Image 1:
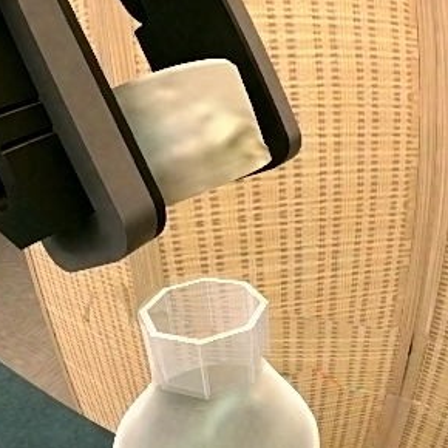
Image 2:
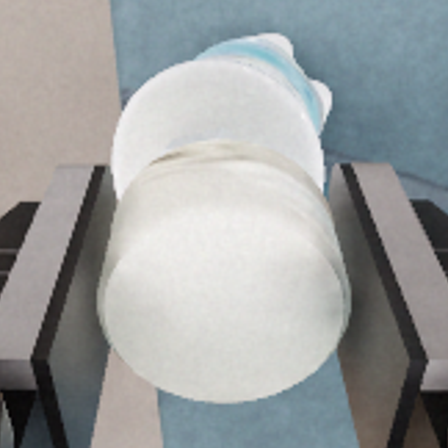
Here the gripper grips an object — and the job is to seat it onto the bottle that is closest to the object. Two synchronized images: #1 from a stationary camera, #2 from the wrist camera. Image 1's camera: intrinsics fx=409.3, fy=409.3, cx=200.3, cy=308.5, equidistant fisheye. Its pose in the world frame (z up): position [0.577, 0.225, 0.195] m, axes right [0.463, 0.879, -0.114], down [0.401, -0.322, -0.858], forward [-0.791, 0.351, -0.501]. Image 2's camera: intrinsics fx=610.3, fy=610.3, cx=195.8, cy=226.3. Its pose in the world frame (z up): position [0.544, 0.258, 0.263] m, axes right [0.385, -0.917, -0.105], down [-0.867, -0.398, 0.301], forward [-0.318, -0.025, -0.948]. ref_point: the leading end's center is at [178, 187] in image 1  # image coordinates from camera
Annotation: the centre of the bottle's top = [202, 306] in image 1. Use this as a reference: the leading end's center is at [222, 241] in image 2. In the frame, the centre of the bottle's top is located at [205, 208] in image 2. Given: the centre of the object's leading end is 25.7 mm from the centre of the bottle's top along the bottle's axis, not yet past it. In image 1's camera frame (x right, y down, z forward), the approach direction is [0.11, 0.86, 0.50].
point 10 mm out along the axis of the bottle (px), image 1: [197, 260]
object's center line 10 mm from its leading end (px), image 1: [157, 131]
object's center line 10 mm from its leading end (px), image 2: [222, 283]
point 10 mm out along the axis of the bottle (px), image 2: [200, 224]
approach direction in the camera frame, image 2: [0.11, -0.30, 0.95]
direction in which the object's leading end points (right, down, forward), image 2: [0.03, -0.51, 0.86]
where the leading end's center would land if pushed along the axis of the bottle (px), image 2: [231, 196]
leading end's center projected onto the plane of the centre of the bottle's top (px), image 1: [197, 320]
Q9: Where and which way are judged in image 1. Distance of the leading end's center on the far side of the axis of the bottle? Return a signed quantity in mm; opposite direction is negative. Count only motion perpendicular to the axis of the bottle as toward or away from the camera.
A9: -5
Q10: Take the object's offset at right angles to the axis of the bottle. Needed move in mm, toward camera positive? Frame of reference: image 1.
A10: -5 mm
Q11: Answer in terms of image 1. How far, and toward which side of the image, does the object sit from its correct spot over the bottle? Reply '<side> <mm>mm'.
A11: left 2mm
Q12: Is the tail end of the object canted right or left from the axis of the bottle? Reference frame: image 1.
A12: left
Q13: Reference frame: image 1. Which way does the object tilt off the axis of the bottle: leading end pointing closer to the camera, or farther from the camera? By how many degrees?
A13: 6 degrees closer
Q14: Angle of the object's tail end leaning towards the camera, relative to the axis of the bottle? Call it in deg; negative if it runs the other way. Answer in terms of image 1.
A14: -6
